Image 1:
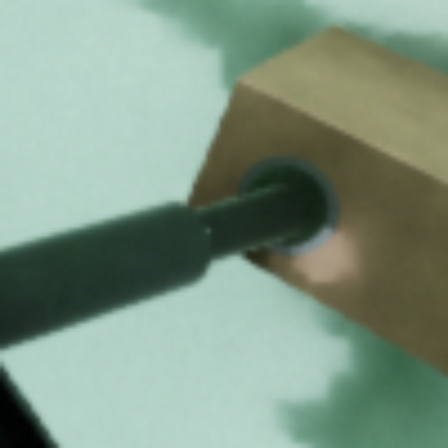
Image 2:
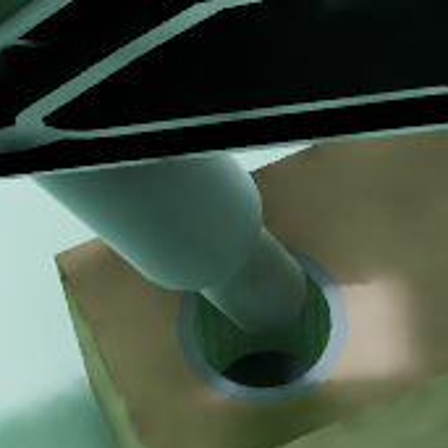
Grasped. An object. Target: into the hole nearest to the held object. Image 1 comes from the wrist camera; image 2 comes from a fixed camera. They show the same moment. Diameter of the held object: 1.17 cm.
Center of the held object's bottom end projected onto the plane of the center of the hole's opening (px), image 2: (268, 307)
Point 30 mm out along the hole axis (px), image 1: (191, 280)
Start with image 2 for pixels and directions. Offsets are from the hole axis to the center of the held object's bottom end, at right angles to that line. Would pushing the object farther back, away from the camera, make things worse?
Yes
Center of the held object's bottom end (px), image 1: (286, 210)
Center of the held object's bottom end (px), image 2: (267, 294)
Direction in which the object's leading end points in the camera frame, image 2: [0.21, 0.18, 0.96]
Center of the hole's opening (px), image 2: (262, 323)
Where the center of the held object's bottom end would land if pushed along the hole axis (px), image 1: (295, 203)
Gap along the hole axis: 0.33 cm
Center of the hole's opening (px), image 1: (286, 206)
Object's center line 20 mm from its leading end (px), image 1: (193, 239)
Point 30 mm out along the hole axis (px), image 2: (251, 183)
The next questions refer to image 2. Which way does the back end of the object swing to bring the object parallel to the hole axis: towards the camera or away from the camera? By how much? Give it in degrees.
5.9 deg away
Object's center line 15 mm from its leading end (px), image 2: (220, 248)
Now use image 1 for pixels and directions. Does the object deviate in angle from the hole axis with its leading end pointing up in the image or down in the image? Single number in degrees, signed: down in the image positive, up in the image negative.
3.0
